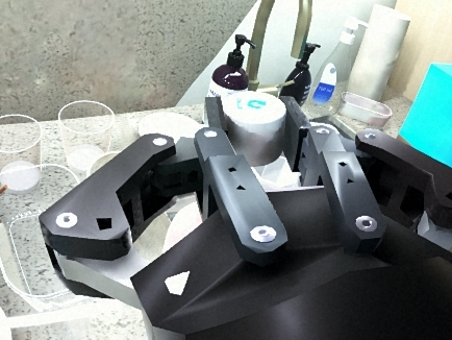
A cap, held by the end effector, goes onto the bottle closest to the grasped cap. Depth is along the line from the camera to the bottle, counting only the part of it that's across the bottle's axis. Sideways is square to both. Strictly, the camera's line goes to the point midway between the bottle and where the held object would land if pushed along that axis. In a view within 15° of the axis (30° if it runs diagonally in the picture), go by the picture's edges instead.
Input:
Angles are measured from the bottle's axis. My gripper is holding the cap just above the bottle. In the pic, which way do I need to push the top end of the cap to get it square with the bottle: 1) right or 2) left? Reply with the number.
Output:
1
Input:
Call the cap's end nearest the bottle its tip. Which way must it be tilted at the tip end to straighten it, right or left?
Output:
left
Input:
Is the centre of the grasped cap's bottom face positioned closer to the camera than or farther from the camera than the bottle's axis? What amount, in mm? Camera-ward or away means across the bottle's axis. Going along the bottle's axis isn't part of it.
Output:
7.9 mm closer
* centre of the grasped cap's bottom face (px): x=249, y=146
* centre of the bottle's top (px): x=275, y=169
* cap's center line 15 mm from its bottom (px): x=252, y=120
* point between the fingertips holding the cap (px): x=248, y=115
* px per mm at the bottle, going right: 1.9
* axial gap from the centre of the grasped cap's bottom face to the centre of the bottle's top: 14.2 mm
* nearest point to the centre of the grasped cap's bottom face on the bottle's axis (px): x=283, y=148
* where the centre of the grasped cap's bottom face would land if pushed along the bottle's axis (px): x=242, y=167
